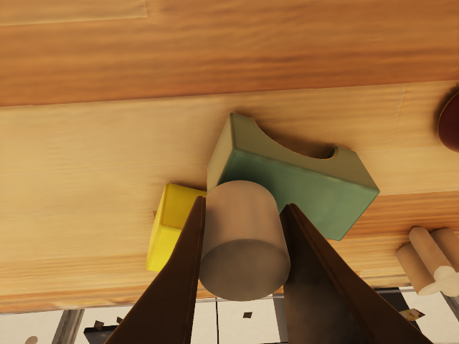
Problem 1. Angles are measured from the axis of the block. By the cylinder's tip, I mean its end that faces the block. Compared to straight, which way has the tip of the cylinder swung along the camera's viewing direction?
Away from the camera
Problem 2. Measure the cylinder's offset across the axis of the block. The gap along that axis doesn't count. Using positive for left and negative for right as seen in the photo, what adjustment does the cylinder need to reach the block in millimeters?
-21.1 mm
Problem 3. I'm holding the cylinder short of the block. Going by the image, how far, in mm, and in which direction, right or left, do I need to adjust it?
21.1 mm, right
